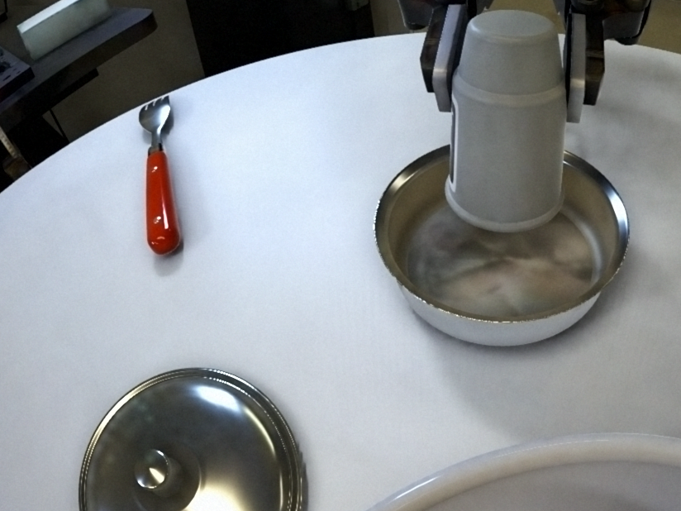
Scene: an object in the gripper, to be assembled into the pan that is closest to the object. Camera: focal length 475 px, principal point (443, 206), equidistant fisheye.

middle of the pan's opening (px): (502, 212)
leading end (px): (504, 193)
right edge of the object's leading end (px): (562, 196)
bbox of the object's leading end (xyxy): [446, 159, 562, 234]
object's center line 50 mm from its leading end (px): (510, 78)
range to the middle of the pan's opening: 18.3 cm
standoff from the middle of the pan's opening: 3 mm
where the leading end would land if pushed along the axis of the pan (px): (504, 198)

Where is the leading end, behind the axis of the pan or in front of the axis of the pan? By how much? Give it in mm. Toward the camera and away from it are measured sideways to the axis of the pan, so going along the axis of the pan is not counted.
behind, 8 mm

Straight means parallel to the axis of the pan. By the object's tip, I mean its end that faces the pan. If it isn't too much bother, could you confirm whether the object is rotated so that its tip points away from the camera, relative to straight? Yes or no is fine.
No

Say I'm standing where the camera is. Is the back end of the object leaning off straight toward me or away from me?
Away
